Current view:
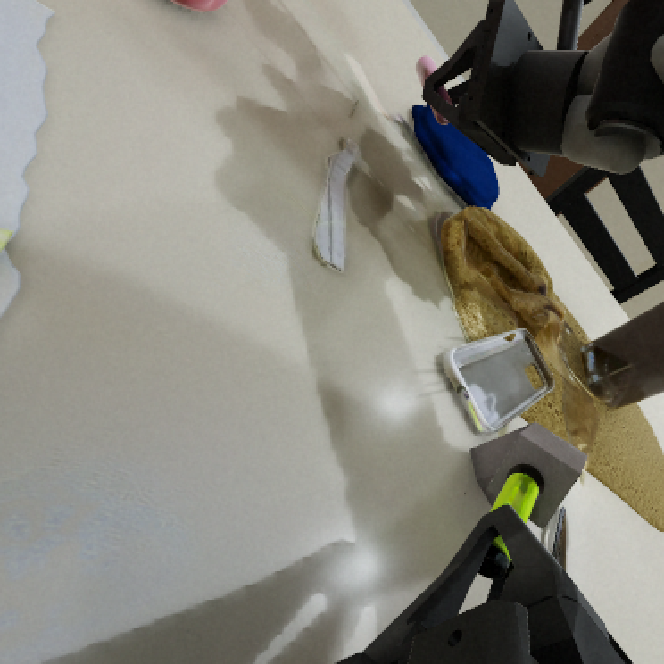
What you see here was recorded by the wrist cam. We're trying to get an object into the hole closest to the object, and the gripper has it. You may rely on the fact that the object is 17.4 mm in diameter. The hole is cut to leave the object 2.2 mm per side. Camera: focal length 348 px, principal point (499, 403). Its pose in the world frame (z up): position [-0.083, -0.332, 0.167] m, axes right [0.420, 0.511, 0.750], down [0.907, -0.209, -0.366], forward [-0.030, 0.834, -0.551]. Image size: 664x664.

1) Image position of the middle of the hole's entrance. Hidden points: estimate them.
(524, 483)

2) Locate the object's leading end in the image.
(523, 484)

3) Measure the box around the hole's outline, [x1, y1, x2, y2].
[505, 463, 544, 502]

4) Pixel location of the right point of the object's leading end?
(539, 487)

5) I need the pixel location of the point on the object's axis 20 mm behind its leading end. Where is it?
(509, 514)

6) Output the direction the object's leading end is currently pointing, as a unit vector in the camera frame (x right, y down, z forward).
[0.38, -0.52, 0.76]

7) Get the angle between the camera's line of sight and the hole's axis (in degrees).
25

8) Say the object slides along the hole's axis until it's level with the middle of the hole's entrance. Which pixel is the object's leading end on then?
(527, 479)

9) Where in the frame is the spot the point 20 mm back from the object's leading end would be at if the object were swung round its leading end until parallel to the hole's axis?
(511, 499)

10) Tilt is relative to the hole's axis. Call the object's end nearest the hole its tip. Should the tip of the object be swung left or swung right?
It should be swung left.

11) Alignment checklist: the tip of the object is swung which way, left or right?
right

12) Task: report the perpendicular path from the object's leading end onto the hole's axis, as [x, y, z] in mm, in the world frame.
[1.3, -0.5, -2.2]

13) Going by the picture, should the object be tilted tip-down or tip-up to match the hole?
tip-down

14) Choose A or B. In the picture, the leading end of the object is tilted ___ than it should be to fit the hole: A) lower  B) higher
B

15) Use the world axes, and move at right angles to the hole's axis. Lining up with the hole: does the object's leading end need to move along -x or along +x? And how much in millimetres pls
1.3 mm +x

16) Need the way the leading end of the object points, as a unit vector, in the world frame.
[-0.34, 0.94, 0.05]

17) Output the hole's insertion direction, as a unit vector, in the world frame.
[0.00, 0.98, -0.22]

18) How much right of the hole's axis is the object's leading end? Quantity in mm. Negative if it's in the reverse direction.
1.4

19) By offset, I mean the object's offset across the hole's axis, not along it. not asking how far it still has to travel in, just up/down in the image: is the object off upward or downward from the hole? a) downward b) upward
b

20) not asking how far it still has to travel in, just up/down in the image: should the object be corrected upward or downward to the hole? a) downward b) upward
a
